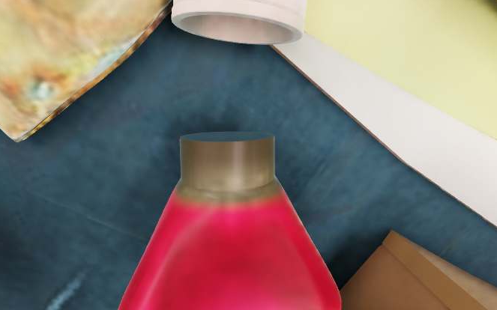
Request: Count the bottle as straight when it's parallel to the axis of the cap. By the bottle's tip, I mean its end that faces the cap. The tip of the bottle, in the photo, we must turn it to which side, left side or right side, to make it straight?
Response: right
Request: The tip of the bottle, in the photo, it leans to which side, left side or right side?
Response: left
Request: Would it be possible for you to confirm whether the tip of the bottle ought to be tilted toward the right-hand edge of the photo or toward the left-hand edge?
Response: It ought to be tilted toward the right-hand edge.
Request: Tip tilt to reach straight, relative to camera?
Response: 10° toward the camera.
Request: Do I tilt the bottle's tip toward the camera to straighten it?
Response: Yes.
